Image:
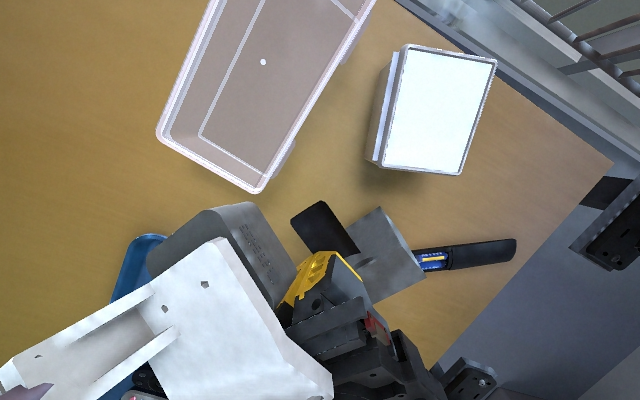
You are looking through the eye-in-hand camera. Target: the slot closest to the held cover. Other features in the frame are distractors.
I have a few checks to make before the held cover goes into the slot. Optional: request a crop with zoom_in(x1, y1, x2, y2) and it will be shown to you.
zoom_in(280, 190, 420, 330)
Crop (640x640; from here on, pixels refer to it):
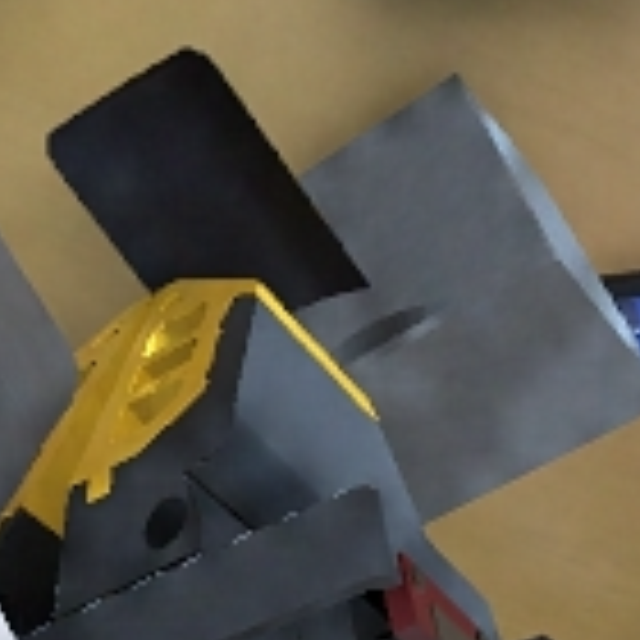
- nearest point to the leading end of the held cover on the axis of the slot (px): [320, 291]
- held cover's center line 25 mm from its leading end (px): [214, 222]
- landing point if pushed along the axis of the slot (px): [334, 370]
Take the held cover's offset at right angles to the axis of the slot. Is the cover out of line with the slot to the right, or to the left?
left
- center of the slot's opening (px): [365, 340]
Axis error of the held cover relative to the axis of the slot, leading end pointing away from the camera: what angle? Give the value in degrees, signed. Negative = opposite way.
-5
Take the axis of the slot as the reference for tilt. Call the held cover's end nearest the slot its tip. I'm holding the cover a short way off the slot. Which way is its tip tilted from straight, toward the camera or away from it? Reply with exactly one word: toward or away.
toward
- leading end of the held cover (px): [287, 321]
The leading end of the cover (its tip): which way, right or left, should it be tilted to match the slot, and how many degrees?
Right, 6°
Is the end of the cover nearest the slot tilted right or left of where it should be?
left
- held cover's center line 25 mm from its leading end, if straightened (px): [206, 235]
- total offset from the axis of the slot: 8.6 mm
